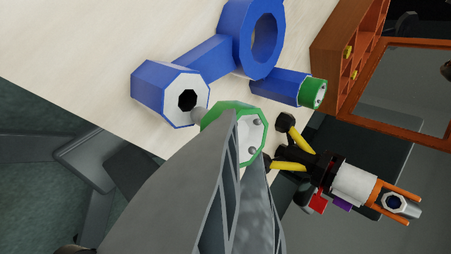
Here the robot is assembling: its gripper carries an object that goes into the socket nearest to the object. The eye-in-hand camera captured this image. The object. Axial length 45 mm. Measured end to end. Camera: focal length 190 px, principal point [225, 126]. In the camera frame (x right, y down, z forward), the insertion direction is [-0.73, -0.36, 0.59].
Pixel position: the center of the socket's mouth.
[187, 100]
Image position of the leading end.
[196, 114]
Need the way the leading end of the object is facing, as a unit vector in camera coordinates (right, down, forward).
[-0.62, -0.32, 0.71]
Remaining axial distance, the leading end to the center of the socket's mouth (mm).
4.8 mm
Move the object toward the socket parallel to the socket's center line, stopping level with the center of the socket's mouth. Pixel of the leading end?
[191, 111]
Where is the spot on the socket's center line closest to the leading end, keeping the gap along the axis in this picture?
[192, 102]
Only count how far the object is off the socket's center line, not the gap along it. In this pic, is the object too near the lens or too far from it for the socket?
Too far
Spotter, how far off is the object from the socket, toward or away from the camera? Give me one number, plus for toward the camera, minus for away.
-6.9 mm
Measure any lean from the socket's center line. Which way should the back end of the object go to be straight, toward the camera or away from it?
Away from the camera, by 10°.
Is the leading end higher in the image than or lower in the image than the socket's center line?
Lower
